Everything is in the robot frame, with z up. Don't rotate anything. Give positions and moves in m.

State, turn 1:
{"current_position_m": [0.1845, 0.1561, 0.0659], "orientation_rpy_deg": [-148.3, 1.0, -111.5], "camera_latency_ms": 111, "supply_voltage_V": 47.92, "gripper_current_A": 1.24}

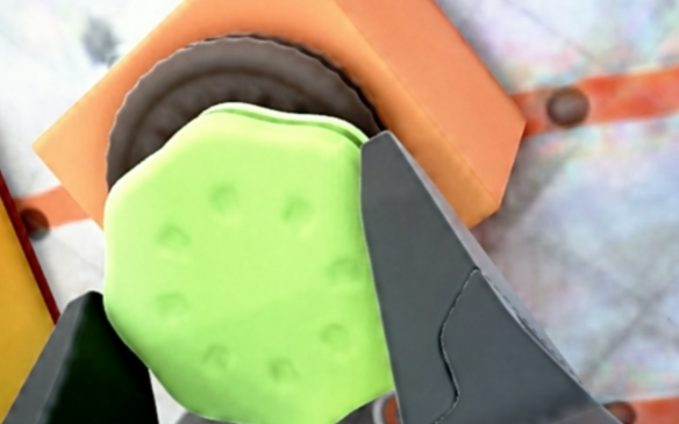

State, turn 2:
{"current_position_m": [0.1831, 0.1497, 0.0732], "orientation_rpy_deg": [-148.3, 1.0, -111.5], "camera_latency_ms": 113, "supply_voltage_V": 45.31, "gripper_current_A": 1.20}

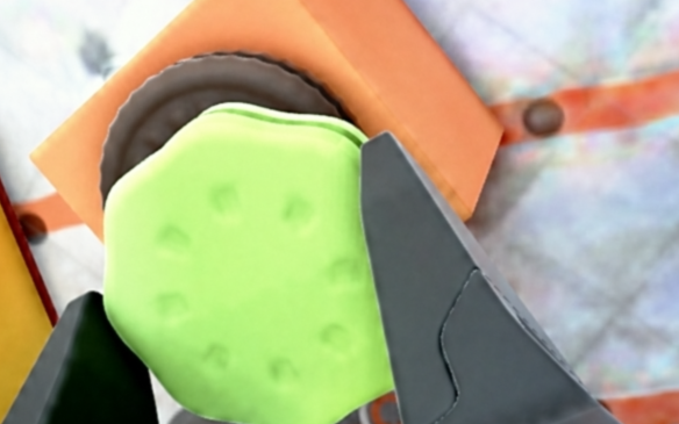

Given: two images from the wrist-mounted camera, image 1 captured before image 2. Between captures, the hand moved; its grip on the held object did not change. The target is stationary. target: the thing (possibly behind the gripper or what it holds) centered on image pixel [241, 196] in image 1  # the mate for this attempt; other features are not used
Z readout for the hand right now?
0.0732
